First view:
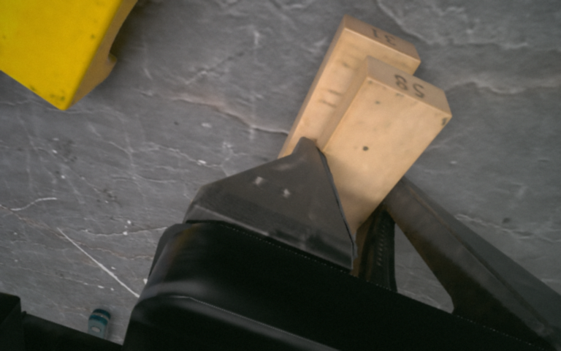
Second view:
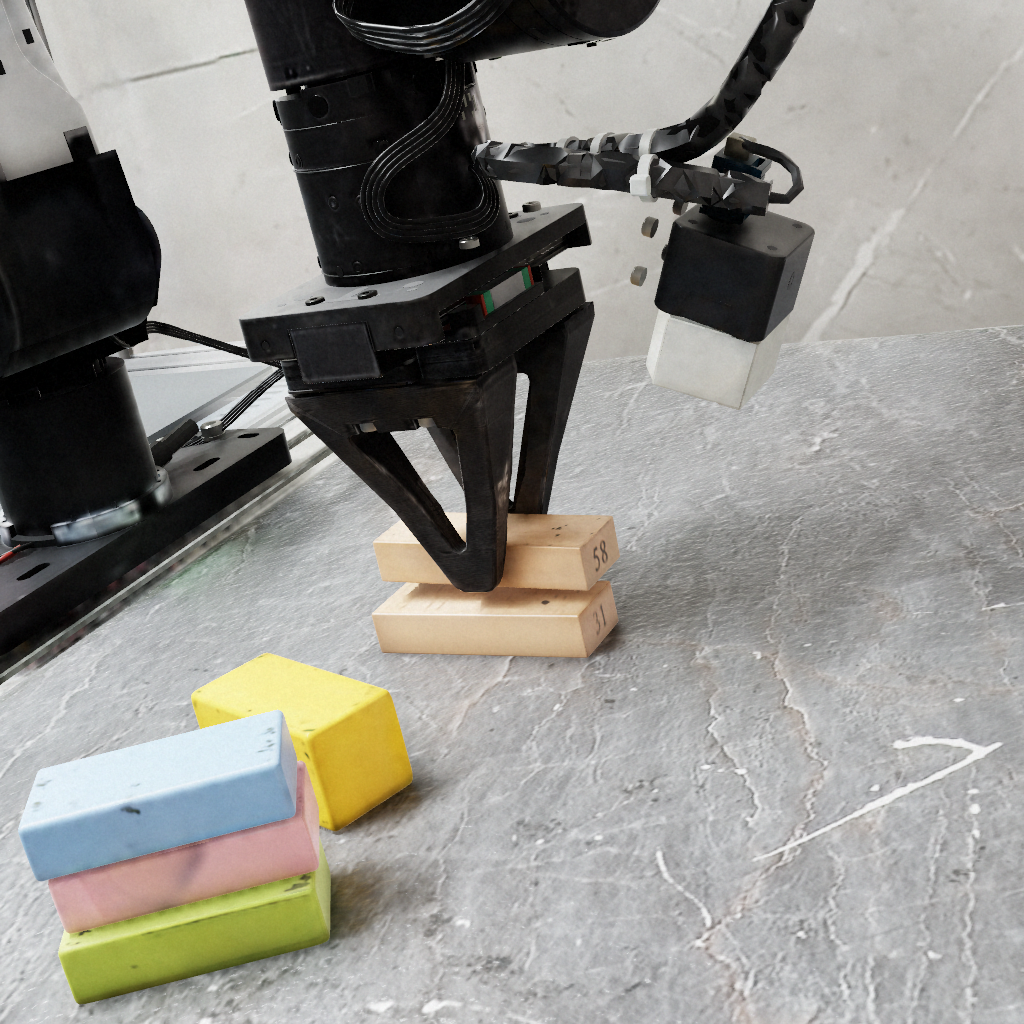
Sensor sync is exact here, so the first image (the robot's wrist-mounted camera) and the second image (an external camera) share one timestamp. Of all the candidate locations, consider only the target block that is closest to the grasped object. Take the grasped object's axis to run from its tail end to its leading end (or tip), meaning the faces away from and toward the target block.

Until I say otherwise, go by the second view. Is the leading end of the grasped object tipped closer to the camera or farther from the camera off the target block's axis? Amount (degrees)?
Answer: Farther, 1°

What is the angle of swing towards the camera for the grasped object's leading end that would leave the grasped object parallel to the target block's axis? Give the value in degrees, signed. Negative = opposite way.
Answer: +1

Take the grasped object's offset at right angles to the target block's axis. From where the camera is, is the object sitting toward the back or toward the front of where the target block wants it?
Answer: back

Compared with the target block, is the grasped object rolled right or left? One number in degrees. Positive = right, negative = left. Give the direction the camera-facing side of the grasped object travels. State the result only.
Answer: -1
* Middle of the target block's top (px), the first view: (327, 144)
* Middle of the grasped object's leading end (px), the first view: (342, 166)
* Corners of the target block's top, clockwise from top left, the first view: (343, 24), (423, 60), (316, 225), (258, 204)
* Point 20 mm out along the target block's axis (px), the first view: (324, 180)
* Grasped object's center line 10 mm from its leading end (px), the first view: (341, 185)
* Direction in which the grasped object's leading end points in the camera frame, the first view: [0.16, -0.63, 0.76]
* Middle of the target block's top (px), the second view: (488, 597)
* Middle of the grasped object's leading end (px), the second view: (499, 569)
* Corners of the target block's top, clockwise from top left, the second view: (368, 614), (407, 579), (612, 579), (578, 616)
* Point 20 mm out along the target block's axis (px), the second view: (474, 539)
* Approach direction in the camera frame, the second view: [0.22, 0.92, 0.34]
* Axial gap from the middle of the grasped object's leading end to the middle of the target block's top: 6 mm
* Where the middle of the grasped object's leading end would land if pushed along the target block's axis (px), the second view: (503, 587)
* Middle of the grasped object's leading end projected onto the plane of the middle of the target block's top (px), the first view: (342, 156)

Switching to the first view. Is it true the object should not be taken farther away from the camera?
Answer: Yes

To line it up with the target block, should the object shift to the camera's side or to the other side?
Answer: the camera's side
